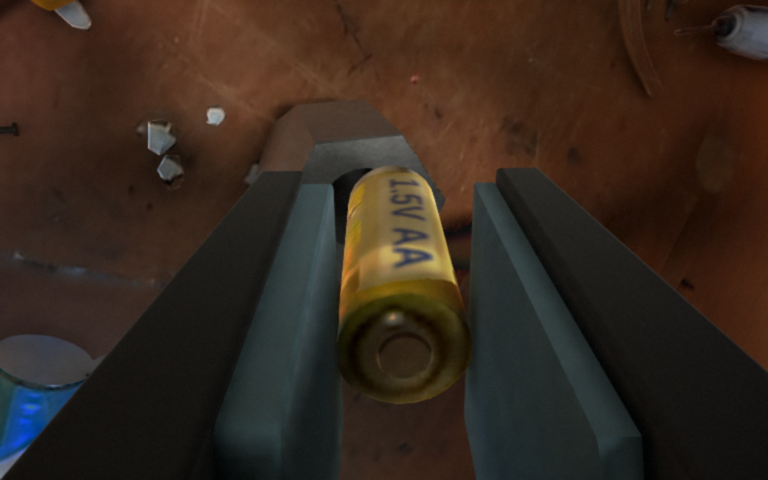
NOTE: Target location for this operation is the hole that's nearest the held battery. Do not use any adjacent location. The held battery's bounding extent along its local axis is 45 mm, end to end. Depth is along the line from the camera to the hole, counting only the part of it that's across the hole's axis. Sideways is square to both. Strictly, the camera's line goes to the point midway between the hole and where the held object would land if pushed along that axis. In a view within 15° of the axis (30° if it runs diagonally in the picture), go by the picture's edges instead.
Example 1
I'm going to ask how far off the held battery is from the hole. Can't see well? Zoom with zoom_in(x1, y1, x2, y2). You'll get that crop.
zoom_in(210, 10, 620, 420)
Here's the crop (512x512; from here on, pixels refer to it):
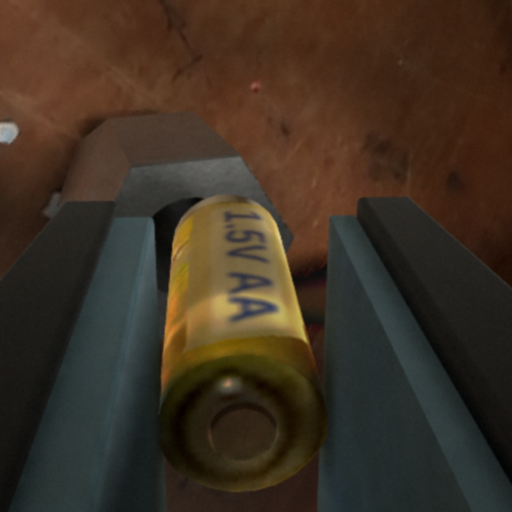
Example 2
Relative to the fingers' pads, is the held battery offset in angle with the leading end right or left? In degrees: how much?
0 degrees
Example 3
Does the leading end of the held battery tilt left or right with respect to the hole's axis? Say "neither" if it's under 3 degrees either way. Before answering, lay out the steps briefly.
Leading end at [226, 244]
30 mm back along its center line: [236, 348]
If it were straight, that would be at [293, 339]
The difference has a component of 53.3 px left
At about 10.14 px/mm, that's 53.3 / 10.14 = 5.3 mm
Its rear end leans asin(5.3 / 30) = 10° that way, so its leading end points right
Answer: right
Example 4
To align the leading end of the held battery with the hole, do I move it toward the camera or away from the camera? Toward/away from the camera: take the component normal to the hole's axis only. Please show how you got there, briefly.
Leading end at [226, 244], hole at [193, 251]
Gap along the axis ≈ 28.2 mm
Pushed straight in, it lands at [189, 190]
Its miss has a component of 54.1 px toward the camera
Scale that way ≈ 5.65 px/mm
Offset = 54.1 / 5.65 = 9.6 mm
Answer: away
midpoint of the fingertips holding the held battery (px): [238, 372]
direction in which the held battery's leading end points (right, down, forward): [-0.02, -0.39, 0.92]
